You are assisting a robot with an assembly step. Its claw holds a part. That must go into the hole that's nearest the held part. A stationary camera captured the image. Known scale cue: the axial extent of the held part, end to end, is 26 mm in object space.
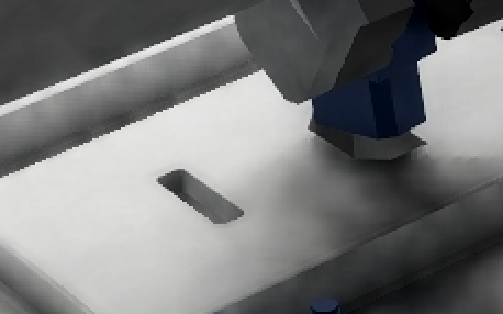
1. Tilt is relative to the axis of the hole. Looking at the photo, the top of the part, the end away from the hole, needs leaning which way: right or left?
right
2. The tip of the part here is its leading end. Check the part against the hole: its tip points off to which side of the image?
Right
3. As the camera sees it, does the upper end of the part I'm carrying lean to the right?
No
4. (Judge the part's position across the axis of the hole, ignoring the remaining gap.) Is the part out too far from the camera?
No
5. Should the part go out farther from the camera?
Yes
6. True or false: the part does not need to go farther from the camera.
False
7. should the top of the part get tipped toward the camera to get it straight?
yes
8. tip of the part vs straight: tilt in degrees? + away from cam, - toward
-7°
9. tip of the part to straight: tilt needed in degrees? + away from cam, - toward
+7°
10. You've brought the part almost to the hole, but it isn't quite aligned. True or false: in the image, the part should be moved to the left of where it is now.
True
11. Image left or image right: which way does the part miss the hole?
Image right
